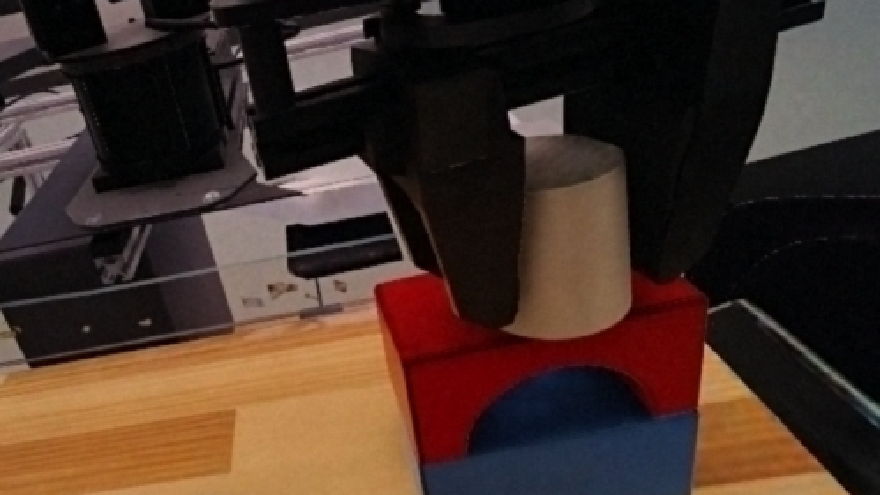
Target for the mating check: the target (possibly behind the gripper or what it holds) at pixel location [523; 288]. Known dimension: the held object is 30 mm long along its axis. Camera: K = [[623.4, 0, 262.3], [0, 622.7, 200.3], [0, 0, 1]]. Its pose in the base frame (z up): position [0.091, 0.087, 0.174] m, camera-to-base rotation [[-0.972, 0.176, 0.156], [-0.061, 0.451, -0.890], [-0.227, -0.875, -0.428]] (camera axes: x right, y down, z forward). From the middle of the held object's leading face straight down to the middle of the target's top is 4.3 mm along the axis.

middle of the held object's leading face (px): [549, 298]
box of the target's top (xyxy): [371, 225, 712, 363]
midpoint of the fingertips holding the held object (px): [542, 273]
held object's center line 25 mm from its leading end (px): [537, 182]
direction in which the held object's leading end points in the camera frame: [0.24, 0.91, 0.34]
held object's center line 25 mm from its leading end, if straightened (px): [544, 186]
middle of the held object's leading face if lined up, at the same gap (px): [522, 272]
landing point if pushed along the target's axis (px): [549, 315]
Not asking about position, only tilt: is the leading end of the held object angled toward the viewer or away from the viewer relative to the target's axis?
toward
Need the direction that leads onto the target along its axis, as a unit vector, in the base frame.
[0.00, 0.00, -1.00]
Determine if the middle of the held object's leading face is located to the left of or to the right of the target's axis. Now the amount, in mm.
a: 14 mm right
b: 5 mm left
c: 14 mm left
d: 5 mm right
d
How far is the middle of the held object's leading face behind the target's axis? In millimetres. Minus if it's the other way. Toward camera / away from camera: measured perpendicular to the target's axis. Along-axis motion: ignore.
-9
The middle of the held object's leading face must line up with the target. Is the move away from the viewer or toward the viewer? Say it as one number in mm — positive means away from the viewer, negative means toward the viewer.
9
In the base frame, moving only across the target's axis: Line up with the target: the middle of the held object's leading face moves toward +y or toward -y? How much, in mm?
-y, 10 mm
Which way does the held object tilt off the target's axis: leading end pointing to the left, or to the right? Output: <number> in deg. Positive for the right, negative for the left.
3
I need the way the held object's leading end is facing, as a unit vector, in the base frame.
[-0.02, 0.09, -1.00]
